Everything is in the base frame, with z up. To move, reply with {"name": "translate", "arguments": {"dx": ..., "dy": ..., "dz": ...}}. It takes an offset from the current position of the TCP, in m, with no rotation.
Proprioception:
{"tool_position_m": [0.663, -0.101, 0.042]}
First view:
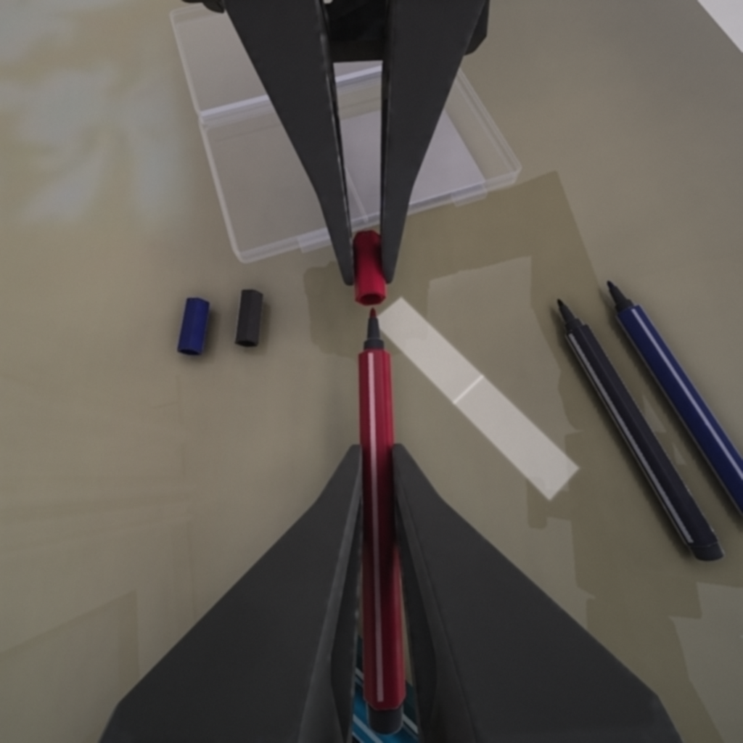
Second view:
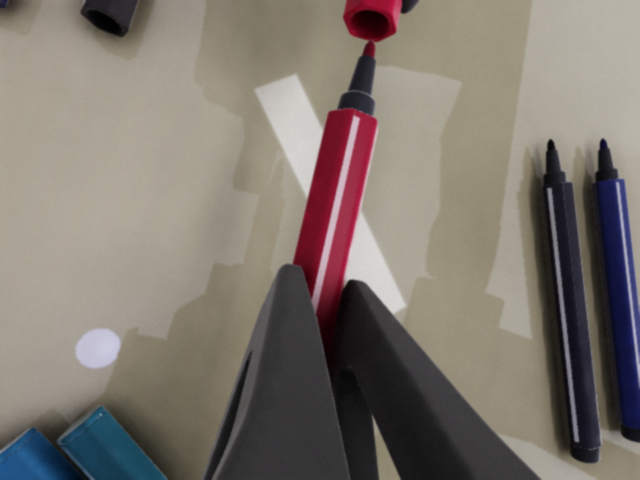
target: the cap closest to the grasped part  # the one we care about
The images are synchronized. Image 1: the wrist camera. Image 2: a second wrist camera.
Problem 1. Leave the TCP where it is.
{"name": "translate", "arguments": {"dx": 0.000, "dy": 0.000, "dz": 0.000}}
